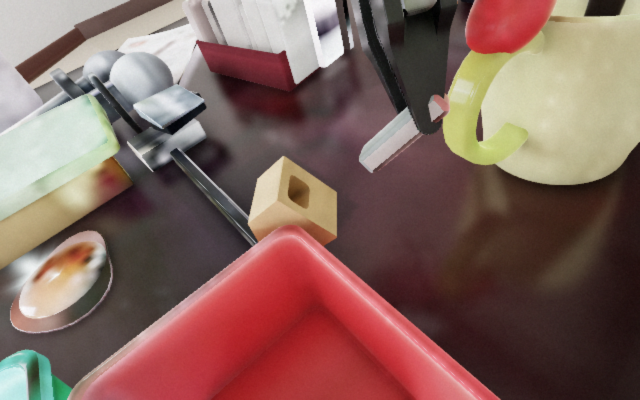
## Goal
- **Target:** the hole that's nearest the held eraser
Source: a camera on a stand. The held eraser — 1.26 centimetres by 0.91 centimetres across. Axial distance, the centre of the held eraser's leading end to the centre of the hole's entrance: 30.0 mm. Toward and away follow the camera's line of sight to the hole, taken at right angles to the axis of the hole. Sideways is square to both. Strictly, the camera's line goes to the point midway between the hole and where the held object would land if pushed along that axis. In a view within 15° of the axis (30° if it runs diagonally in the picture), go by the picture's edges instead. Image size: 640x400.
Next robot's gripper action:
Swing the held eraser's back end 4° toward the bottom of the picture, pivoting on its leading end. Turn it 19° anticlockwise, as seen from its back end. Shift the held eraser 6.7 mm toward the top of the picture and 5.5 mm nearer to the camera. Then guide it straight in.
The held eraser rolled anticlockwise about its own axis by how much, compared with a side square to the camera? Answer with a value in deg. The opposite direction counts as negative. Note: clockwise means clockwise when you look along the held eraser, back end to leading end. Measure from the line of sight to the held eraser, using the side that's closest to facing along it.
13
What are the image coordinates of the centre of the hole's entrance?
[299, 191]
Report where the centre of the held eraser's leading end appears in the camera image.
[366, 161]
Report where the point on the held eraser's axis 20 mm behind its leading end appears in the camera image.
[406, 127]
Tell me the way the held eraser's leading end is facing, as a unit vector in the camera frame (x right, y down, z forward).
[-0.62, 0.54, 0.57]
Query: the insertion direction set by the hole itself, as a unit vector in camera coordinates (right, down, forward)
[-0.68, 0.49, 0.55]
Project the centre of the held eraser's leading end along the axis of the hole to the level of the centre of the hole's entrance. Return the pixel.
[314, 199]
